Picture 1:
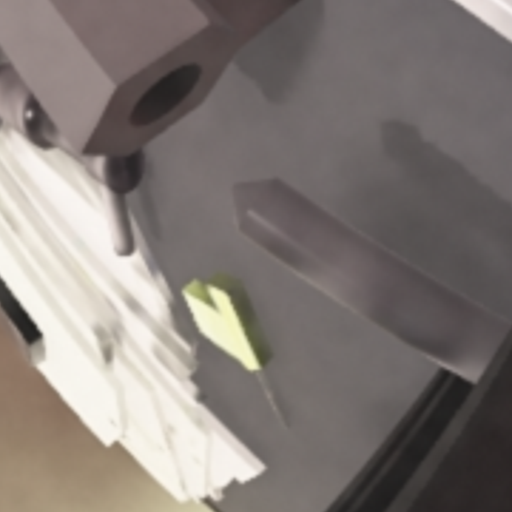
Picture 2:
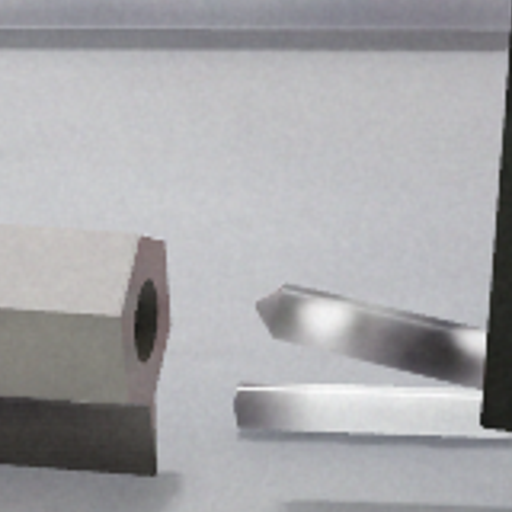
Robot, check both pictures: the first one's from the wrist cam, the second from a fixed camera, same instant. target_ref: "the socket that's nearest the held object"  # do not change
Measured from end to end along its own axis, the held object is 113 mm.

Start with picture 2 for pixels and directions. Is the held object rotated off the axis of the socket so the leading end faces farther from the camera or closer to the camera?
Closer

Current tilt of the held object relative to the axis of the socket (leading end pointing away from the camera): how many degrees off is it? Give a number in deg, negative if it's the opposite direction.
-6

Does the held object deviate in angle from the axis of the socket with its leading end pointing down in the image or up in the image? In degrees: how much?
10° up

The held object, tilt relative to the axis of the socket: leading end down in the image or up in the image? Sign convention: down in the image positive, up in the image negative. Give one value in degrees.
-10

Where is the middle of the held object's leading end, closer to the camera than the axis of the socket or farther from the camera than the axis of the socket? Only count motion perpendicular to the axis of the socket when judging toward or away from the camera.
Farther
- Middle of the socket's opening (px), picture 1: [165, 96]
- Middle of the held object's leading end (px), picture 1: [233, 186]
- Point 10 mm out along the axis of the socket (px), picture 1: [218, 156]
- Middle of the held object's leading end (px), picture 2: [255, 304]
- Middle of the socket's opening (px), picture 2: [146, 320]
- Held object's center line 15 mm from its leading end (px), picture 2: [365, 331]
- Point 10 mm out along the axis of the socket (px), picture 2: [218, 325]
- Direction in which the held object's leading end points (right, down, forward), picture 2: [-0.96, -0.23, 0.17]
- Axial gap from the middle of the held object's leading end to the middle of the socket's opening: 14 mm
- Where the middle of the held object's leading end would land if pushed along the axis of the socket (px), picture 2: [151, 297]
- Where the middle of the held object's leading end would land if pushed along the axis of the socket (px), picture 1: [152, 95]
